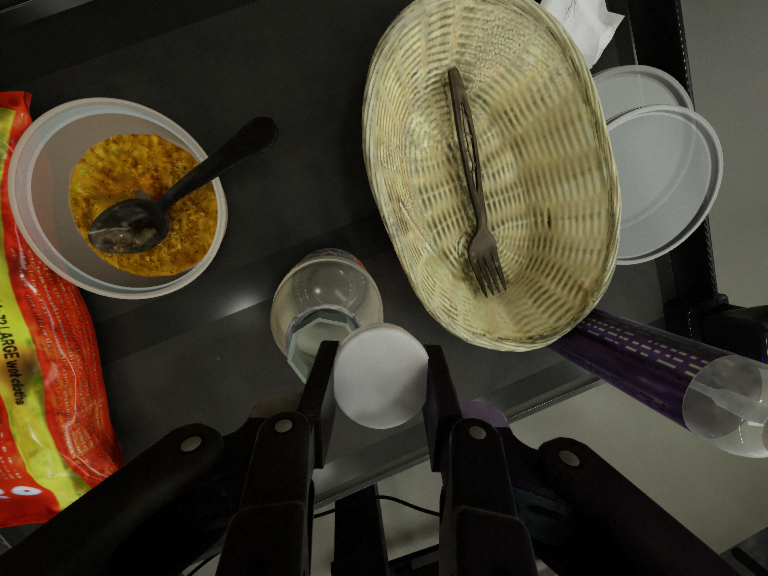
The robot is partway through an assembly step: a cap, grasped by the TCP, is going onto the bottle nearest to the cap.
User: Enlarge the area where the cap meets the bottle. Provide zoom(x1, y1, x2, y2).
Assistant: zoom(230, 240, 520, 530)
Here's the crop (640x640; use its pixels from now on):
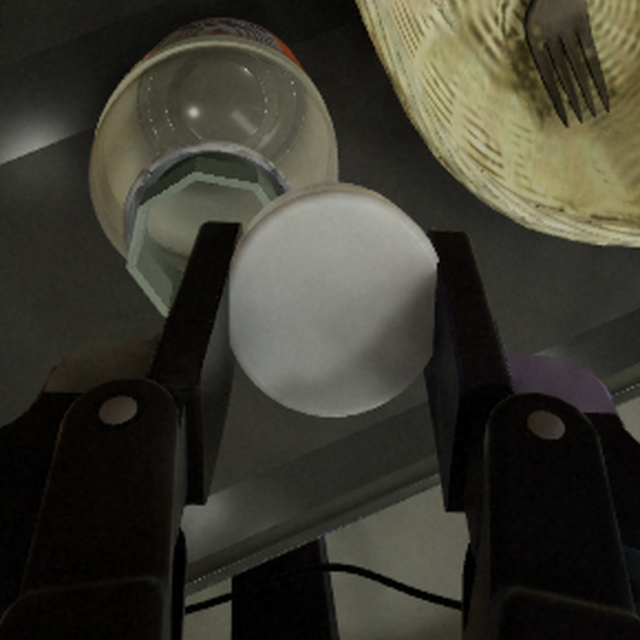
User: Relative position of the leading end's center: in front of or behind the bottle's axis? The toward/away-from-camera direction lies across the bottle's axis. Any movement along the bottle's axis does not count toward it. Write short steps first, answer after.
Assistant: Leading end at (330, 283), bottle at (209, 251)
Gap along the axis ≈ 6.9 mm
Pushed straight on, it lands at (326, 266)
Its miss has a component of 27.5 px away from the viewer
Scale that way ≈ 5.35 px/mm
Offset = 27.5 / 5.35 = 5.1 mm
=> behind
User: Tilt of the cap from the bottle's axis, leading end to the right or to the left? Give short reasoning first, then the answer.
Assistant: Leading end at (330, 283)
10 mm back along its center line: (334, 297)
If it were straight, that would be at (338, 311)
The difference has a component of 2.8 px to the left
At about 6.47 px/mm, that's 2.8 / 6.47 = 0.4 mm
Its rear end leans asin(0.4 / 10) = 2° that way, so its leading end points to the right
=> right
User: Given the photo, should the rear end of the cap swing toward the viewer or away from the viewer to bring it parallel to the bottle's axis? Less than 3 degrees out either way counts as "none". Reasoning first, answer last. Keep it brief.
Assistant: If it were straight, the cap would be seen about 26° from end-on
It's seen about 13° from end-on
Its rear end leans 26 - 13 = 13° toward the viewer, so its leading end points away from the viewer
=> away
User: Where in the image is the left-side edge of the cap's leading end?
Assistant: (228, 293)
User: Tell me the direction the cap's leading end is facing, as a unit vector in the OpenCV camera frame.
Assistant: [-0.07, 0.04, 1.00]
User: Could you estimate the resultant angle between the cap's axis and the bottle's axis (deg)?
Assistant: 14
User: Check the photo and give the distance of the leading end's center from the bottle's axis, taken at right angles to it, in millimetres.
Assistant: 20.7
